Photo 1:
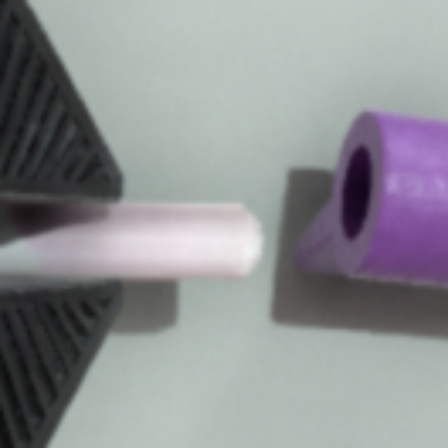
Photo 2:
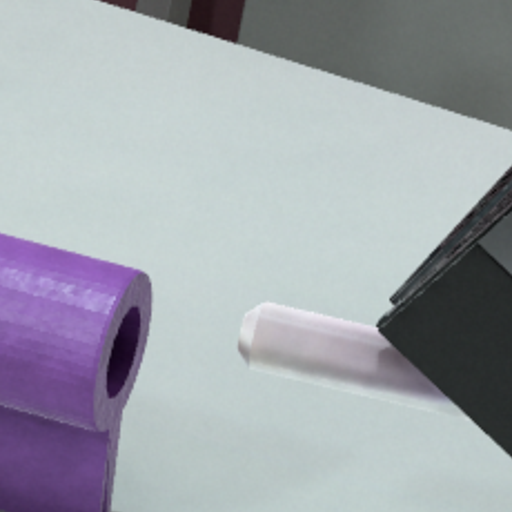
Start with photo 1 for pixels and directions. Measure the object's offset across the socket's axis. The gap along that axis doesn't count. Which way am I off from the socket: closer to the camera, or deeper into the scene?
Closer to the camera.
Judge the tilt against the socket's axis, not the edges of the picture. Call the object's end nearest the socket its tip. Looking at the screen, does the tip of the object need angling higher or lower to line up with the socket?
Lower
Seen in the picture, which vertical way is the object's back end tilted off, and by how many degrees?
Down, 6°
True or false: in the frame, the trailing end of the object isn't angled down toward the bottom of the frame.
False
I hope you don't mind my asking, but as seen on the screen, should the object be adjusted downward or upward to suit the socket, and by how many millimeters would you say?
Upward, 7.5 mm
